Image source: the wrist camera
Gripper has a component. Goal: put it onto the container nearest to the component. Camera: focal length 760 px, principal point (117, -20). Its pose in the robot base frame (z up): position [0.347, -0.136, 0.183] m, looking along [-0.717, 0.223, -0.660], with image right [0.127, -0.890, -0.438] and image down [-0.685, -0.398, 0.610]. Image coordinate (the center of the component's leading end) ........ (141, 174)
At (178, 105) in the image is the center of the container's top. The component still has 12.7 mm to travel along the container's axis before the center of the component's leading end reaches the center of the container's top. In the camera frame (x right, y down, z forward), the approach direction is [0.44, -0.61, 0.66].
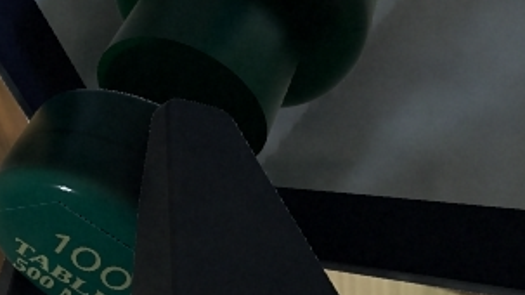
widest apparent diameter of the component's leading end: 249 px
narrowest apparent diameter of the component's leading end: 129 px
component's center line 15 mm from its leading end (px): (101, 253)
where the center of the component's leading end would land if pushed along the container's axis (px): (172, 116)
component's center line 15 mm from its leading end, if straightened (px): (99, 252)

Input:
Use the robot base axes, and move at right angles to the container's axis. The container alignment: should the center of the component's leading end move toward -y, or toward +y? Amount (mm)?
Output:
-y, 0.4 mm

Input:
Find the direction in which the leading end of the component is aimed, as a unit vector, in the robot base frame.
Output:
[-0.01, 0.02, -1.00]

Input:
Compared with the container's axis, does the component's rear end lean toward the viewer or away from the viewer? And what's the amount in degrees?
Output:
toward, 0.7 deg

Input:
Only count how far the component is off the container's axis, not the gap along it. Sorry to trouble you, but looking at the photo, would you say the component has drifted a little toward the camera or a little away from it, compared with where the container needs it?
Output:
away

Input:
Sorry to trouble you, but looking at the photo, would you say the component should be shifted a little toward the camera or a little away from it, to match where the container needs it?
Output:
toward

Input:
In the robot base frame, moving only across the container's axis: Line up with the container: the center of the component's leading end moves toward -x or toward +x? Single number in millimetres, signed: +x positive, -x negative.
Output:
3.6

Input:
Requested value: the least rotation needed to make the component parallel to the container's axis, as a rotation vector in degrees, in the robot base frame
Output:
[-1, -1, 0]
